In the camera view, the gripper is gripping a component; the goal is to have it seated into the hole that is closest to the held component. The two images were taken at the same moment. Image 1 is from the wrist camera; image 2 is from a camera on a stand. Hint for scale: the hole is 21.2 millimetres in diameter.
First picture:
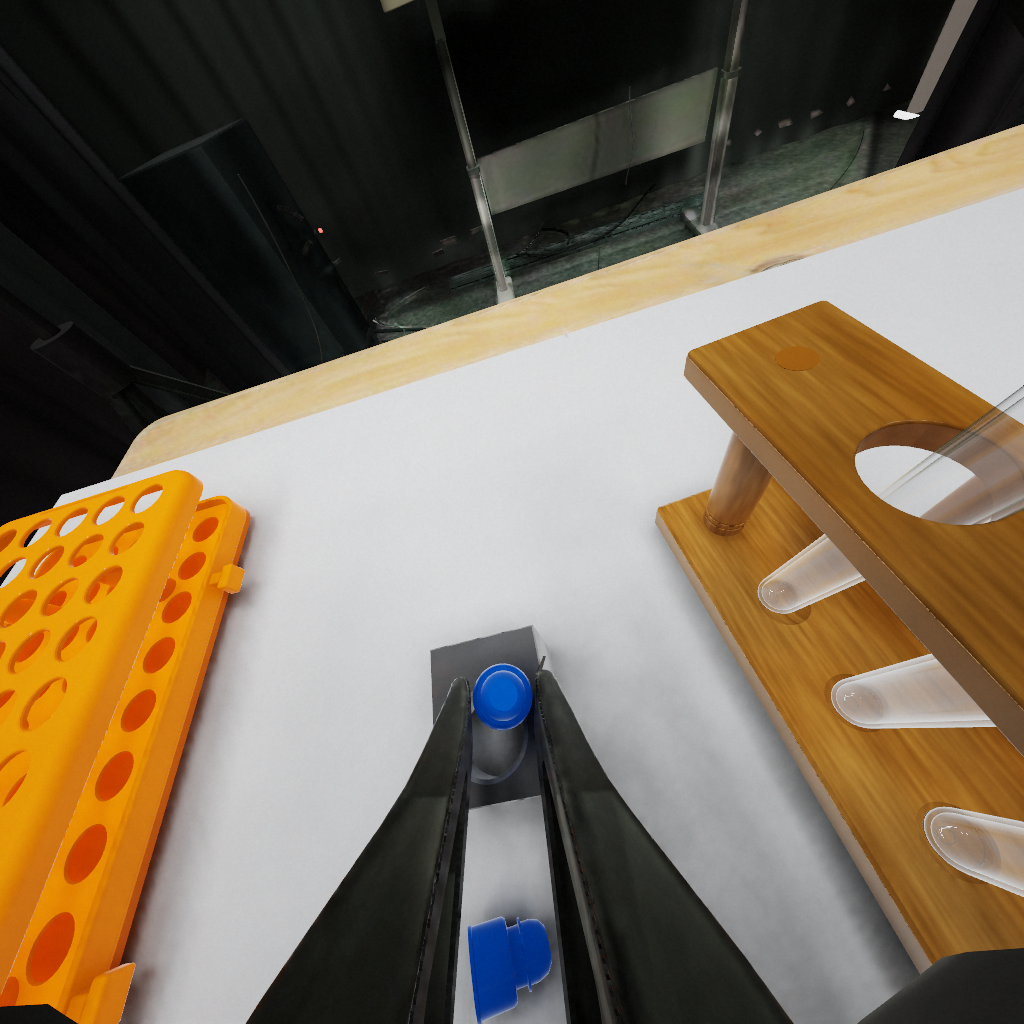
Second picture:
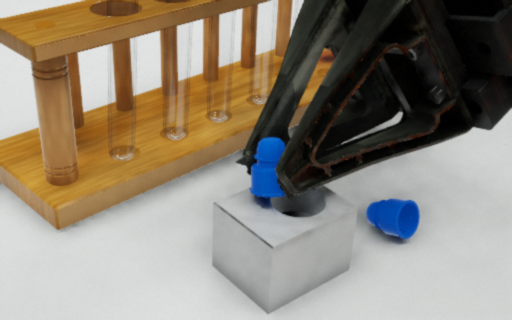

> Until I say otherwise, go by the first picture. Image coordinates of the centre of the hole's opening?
[487, 732]
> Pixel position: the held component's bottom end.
[502, 696]
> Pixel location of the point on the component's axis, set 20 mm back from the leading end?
[503, 694]
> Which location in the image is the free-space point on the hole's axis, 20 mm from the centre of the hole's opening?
[461, 730]
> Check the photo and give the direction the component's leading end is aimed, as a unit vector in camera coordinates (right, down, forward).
[-0.04, 0.46, 0.89]
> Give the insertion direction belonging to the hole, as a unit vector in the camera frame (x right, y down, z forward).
[0.24, 0.52, 0.82]
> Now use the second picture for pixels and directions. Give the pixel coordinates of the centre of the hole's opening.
[298, 201]
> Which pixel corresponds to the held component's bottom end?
[271, 191]
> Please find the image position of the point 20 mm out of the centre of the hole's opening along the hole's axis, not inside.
[302, 155]
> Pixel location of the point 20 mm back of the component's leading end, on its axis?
[271, 139]
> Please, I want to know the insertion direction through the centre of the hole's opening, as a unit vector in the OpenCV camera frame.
[-0.04, 0.86, 0.51]
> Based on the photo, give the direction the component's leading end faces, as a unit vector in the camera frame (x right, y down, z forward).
[0.02, 0.97, 0.24]
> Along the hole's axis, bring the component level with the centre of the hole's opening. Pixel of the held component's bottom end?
[271, 199]
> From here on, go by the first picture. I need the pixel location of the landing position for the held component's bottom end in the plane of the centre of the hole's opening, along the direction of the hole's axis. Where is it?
[505, 697]
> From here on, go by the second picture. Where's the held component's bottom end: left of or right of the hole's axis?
left
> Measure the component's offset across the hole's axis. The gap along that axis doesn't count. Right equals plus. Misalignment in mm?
-10.2 mm
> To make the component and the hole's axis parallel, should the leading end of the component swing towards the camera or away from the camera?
away
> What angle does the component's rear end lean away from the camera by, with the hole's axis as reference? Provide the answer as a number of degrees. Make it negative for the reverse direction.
+16
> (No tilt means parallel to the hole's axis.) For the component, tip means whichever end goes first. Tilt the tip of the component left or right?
Left
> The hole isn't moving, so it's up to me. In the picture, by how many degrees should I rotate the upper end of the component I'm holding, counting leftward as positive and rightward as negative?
-5°
